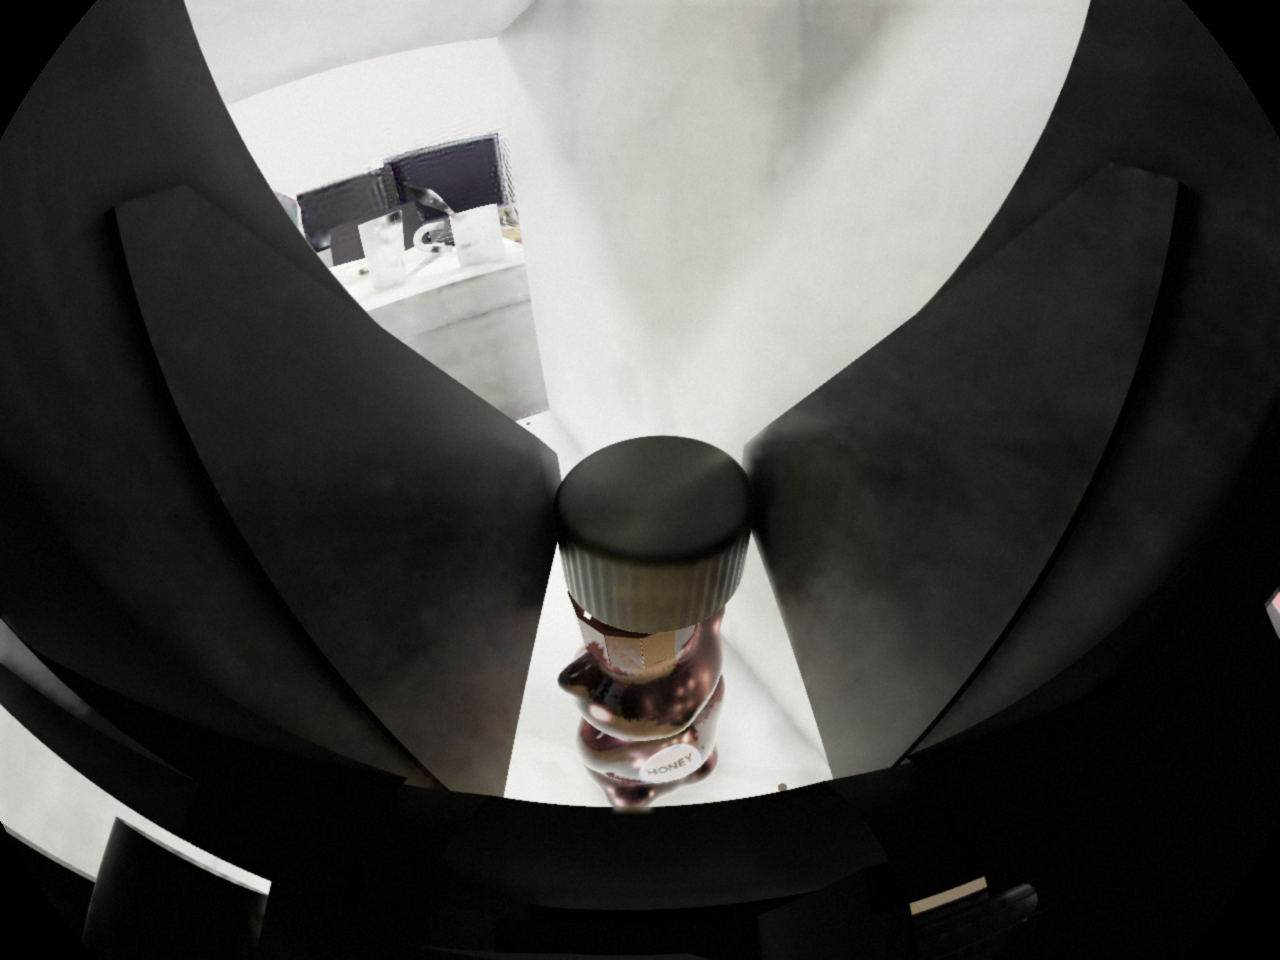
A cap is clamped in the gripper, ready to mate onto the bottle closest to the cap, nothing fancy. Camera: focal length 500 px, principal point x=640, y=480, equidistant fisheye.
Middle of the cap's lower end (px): x=654, y=557
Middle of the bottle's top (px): x=632, y=584
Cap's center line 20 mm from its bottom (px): x=652, y=486
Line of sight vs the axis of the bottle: 39 degrees
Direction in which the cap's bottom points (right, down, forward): [0.03, 0.76, 0.65]
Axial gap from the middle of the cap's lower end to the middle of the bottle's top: 22.4 mm
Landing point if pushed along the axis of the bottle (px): x=657, y=617
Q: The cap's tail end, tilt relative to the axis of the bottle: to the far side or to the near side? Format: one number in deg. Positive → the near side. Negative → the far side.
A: 1
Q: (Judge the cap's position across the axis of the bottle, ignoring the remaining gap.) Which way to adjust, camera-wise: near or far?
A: Far.
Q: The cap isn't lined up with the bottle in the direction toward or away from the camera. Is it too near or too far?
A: Too near
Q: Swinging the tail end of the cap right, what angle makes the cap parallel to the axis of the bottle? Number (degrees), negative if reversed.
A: -1
